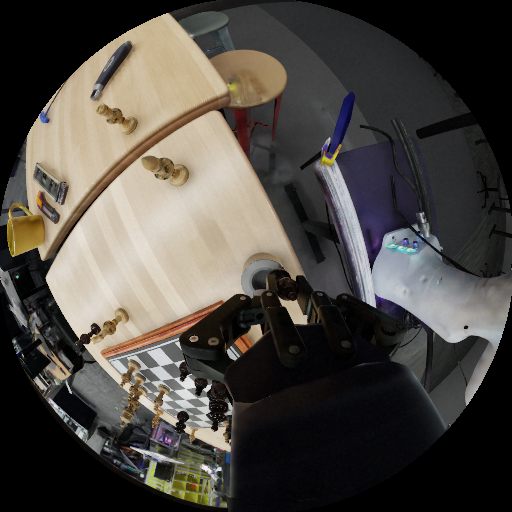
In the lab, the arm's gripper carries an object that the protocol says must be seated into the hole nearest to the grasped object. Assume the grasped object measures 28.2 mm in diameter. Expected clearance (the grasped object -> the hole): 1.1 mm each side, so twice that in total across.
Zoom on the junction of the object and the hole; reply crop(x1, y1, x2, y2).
crop(220, 240, 320, 340)
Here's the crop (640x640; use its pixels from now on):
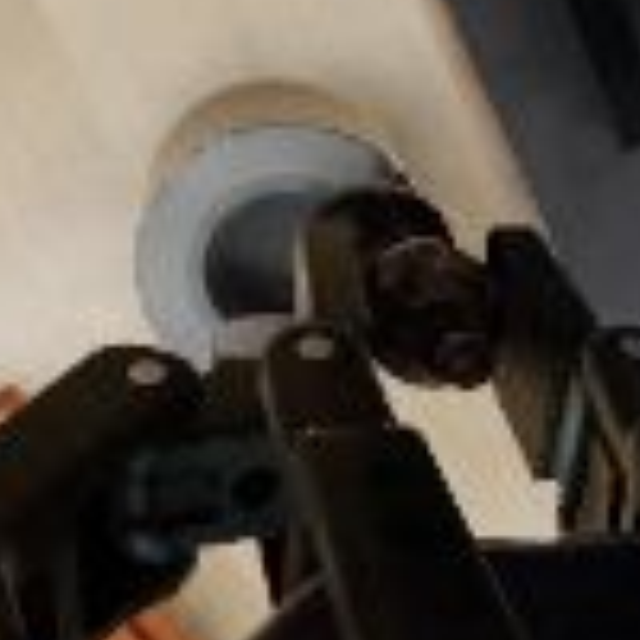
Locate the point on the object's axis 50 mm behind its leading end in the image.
(437, 327)
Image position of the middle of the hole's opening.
(285, 269)
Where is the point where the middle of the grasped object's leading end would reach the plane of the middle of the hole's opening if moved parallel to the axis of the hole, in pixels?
(365, 246)
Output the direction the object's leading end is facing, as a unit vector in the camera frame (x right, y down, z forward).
[-0.06, -0.05, 1.00]
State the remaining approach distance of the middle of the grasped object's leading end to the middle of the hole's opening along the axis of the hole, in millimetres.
Can't tell exactly from this far: about 0 to 10 mm. A closer look would help.
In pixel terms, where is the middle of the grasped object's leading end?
(370, 258)
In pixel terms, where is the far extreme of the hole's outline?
(306, 341)
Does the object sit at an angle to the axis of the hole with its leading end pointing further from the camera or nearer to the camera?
further
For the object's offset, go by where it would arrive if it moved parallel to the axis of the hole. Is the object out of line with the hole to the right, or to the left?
right
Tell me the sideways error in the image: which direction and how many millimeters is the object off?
Right, 15.2 mm
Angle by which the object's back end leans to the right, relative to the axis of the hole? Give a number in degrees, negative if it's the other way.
5
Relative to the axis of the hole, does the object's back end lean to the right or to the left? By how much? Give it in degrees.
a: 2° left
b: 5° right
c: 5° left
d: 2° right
b
